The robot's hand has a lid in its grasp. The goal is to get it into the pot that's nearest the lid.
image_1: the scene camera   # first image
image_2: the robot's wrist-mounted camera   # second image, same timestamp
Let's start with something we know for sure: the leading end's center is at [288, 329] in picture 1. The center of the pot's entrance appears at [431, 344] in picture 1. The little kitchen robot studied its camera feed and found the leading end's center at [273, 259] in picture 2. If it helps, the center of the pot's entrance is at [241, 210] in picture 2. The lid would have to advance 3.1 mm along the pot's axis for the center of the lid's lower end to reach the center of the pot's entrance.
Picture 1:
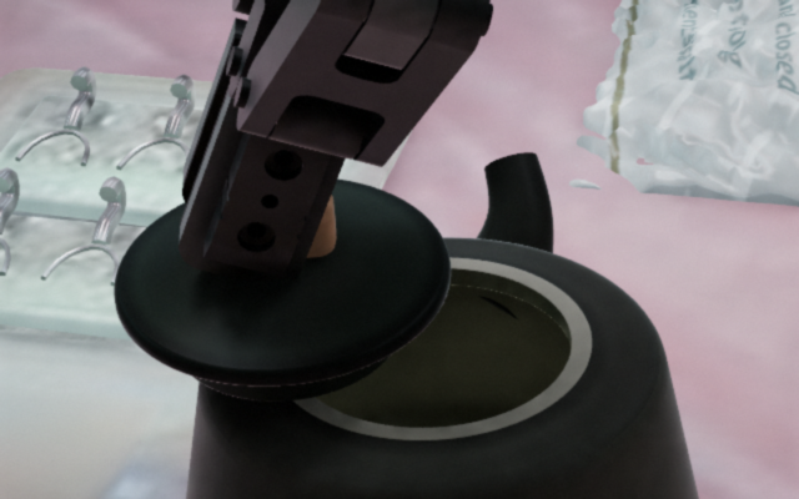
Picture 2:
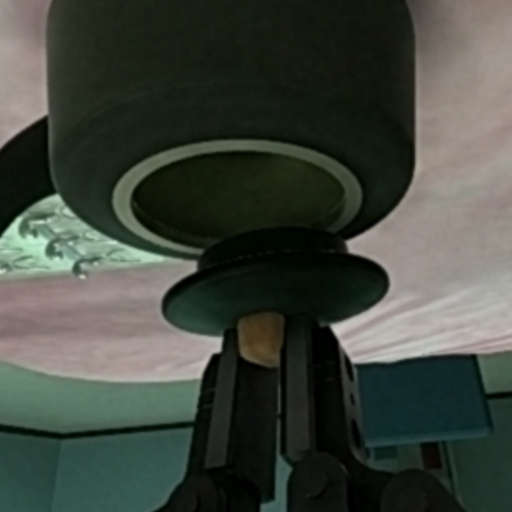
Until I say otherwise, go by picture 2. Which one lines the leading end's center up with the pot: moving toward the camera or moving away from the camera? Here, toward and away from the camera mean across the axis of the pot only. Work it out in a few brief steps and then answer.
Picture 2: leading end at [273, 259], pot at [241, 210]
Picture 1: leading end at [288, 329], pot at [431, 344]
Let g be the gap along the axis, d the offset away from picture 2's camera, and s the offset to the right in picture 2
s ≈ 7.8 mm
In picture 2 it looks 13.9 mm out along the axis: 0.89 g + 0.46 d - 0.02 s = 13.9
In picture 1 it looks -25.6 mm across the axis (right is positive): -0.91 d - 0.4 s = -25.6
Solving: g = 3.0 mm, d = 24.7 mm
Answer: toward
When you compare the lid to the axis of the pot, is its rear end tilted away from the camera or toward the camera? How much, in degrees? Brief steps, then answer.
Leading end at [273, 259]
20 mm back along its center line: [281, 331]
If it were straight, that would be at [277, 331]
The difference has a component of 0.2 px toward the camera
At about 1.0 px/mm, that's 0.2 / 1.0 = 0.2 mm
Its rear end leans asin(0.2 / 20) = 1° that way, so its leading end points away from the camera
Answer: toward, 1°
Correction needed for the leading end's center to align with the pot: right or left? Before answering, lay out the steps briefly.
Leading end at [273, 259], pot at [241, 210]
Gap along the axis ≈ 3.1 mm
Pushed straight in, it lands at [273, 249]
Its miss has a component of 30.1 px right
Scale that way ≈ 3.86 px/mm
Offset = 30.1 / 3.86 = 7.8 mm
Answer: left
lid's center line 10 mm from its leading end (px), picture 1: [283, 285]
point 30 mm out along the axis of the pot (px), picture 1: [423, 202]
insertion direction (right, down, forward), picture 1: [0.05, 0.84, 0.54]
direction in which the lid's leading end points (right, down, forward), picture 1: [0.06, 0.81, 0.58]
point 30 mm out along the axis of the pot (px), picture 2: [243, 337]
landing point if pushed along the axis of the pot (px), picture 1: [289, 343]
